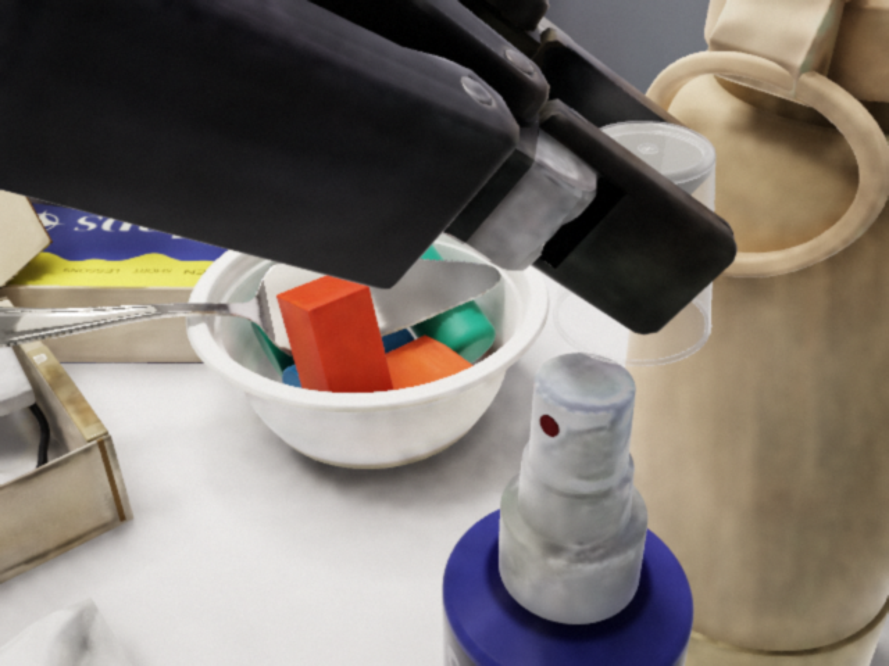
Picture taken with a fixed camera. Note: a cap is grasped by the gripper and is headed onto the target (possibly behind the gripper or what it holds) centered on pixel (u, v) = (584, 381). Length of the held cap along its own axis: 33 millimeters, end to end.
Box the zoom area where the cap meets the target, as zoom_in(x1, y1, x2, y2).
zoom_in(380, 100, 820, 540)
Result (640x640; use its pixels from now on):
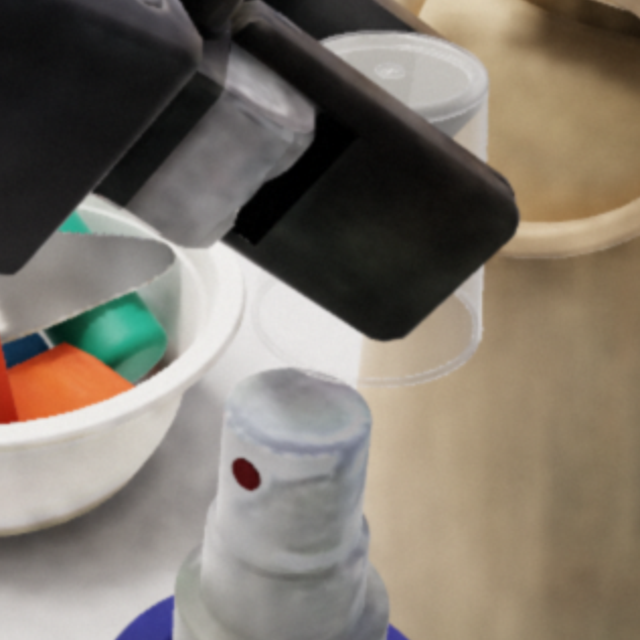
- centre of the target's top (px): (297, 409)
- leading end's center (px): (364, 320)
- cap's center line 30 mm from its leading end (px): (388, 93)
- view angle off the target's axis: 52.5°
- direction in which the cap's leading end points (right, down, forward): [0.02, 0.82, 0.58]
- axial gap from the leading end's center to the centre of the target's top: 6.2 mm
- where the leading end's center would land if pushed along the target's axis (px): (359, 362)
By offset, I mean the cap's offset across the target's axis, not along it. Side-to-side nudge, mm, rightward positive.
-6.8 mm
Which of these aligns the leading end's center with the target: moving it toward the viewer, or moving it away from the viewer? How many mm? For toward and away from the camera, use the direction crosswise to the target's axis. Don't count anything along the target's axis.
toward, 10.9 mm
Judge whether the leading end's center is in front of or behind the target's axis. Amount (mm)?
behind, 10.9 mm
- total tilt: 0.8°
